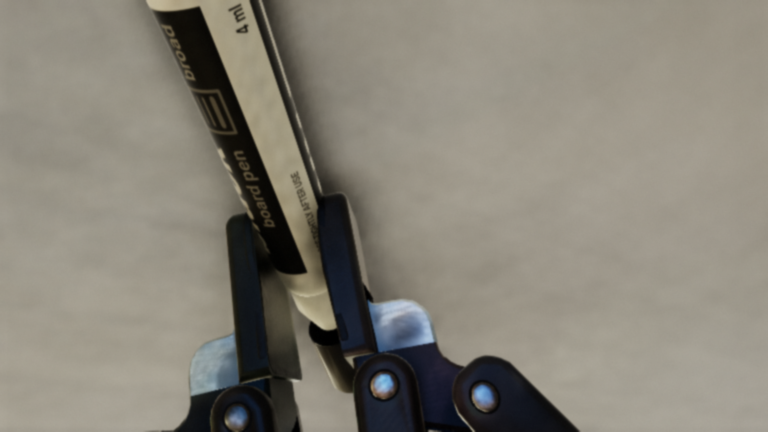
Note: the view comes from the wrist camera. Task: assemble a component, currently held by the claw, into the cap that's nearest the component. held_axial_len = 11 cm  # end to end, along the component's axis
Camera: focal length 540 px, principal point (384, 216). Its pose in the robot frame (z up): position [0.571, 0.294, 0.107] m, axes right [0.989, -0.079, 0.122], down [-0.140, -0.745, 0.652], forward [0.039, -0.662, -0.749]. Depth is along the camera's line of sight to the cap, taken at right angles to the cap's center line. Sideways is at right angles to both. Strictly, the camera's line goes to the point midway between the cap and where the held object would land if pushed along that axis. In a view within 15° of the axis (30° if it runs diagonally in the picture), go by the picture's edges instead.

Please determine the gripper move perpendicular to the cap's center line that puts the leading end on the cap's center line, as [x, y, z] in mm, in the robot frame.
[-0.5, -0.1, -0.4]

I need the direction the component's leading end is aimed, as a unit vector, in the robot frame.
[0.10, -1.00, 0.01]

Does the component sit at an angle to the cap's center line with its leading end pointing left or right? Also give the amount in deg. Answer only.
Left, 5°

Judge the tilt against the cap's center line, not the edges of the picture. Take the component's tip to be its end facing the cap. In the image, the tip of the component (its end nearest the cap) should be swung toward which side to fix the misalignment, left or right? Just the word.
right

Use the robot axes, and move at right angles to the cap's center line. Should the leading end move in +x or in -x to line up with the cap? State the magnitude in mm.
-x, 0.5 mm

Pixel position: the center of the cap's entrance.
(333, 324)

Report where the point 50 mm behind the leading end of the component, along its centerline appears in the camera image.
(277, 181)

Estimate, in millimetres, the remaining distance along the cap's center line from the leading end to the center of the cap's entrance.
3.4 mm

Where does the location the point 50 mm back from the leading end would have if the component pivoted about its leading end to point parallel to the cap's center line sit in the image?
(257, 186)

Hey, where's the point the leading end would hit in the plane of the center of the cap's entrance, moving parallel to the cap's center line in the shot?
(334, 325)
